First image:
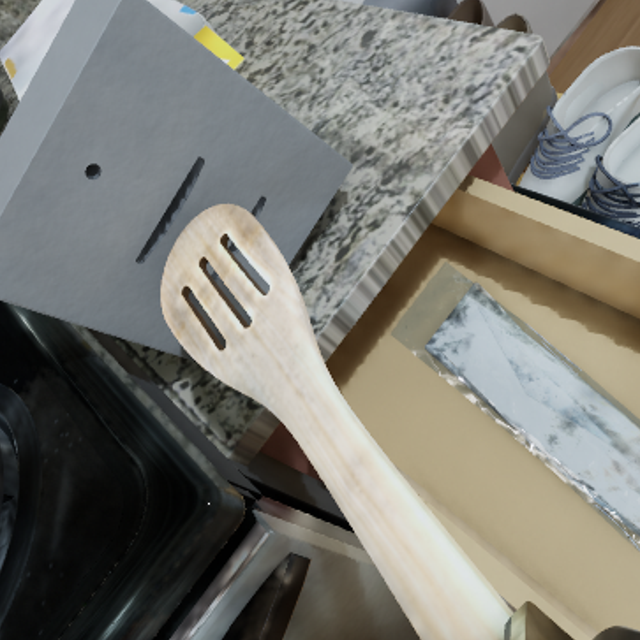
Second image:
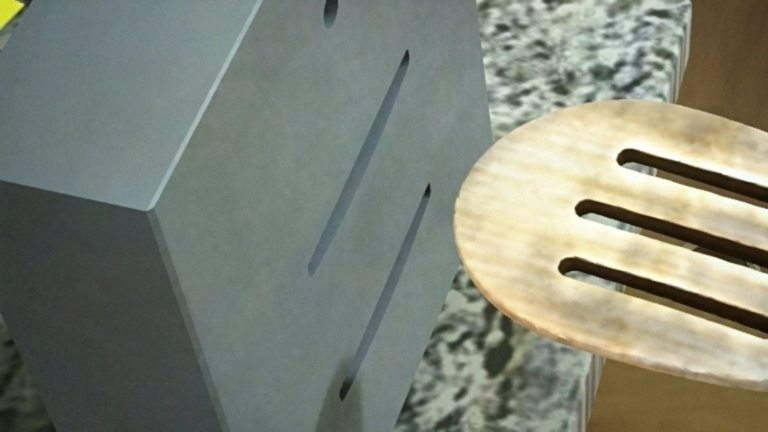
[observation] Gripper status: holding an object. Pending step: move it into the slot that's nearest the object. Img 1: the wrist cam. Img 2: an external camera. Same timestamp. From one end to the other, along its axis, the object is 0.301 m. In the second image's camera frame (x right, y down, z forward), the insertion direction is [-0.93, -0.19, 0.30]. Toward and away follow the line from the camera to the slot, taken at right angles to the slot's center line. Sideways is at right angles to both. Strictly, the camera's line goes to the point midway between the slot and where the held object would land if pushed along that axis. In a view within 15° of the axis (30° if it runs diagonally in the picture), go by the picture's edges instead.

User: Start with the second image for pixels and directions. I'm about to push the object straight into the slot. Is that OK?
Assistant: No. Tilt the object's back end 4° toward the top of the picture and 7° away from the viewer, pivoting on its leading end. Shift the object 0.9 mm toward the bottom of the picture and 5.0 mm away from the viewer. Then push it straight in.
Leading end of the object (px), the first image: [184, 233]
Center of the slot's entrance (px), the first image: [172, 212]
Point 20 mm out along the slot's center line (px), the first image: [191, 230]
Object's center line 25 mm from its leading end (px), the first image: [205, 263]
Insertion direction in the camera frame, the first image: [-0.56, -0.50, 0.66]
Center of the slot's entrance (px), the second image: [361, 163]
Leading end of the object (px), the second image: [466, 180]
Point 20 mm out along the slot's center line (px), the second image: [458, 183]
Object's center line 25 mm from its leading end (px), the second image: [587, 213]
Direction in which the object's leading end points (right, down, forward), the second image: [-0.88, -0.26, 0.41]
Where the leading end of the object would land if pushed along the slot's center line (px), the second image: [354, 157]
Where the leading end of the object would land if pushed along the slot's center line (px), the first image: [161, 213]
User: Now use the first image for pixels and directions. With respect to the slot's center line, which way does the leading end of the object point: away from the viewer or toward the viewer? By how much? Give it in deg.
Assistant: 1° away
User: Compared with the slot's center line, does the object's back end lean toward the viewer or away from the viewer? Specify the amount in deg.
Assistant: 1° toward
